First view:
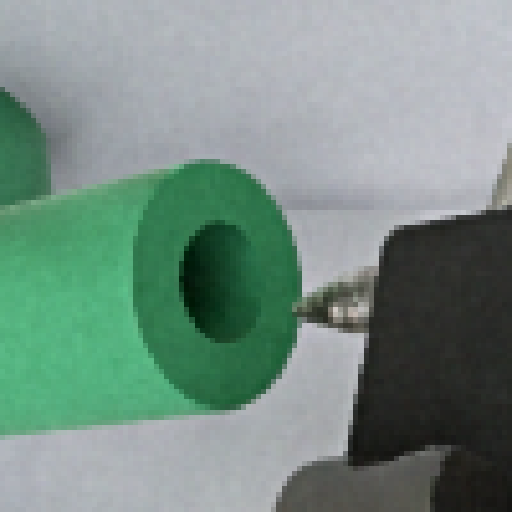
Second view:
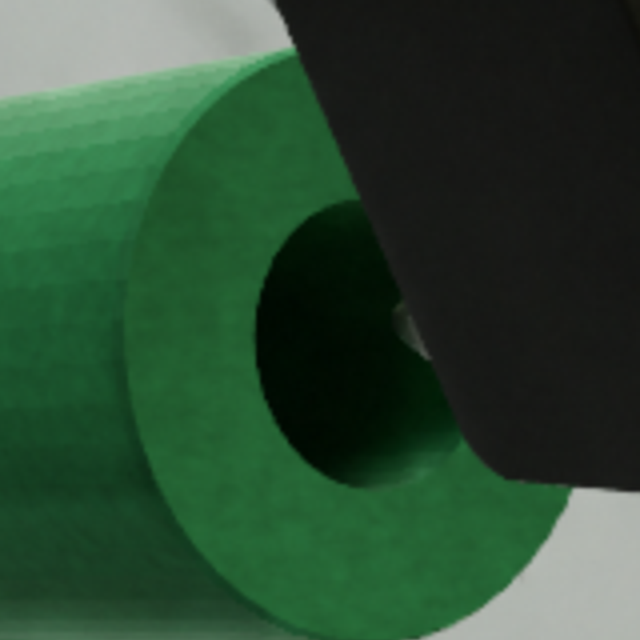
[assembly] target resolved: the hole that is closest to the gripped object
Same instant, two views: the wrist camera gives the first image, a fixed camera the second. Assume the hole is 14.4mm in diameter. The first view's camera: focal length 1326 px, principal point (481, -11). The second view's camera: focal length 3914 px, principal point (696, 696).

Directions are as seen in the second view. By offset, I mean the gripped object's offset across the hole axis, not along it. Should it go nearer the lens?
No
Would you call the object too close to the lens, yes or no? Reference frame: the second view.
Yes
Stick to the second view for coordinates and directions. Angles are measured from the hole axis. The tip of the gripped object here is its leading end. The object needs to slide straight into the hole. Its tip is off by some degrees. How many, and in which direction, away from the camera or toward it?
4 degrees, away from the camera.
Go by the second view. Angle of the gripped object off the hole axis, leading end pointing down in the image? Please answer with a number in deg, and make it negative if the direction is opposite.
-4
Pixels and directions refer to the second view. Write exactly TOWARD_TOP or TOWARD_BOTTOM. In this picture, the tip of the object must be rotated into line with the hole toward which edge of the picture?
TOWARD_BOTTOM
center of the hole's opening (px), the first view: (223, 281)
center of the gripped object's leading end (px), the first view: (294, 311)
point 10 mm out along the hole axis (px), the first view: (286, 270)
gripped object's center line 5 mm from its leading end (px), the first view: (330, 305)
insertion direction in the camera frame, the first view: [-0.84, 0.24, 0.49]
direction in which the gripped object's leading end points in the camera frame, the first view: [-0.88, 0.22, 0.41]
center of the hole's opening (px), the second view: (373, 344)
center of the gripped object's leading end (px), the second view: (402, 320)
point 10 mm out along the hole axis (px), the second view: (501, 334)
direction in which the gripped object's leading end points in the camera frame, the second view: [-0.63, -0.10, 0.77]
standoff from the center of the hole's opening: 8.9 mm
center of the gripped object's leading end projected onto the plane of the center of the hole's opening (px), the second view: (290, 329)
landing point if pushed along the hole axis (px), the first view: (238, 320)
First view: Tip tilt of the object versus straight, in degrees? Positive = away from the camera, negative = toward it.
-5°
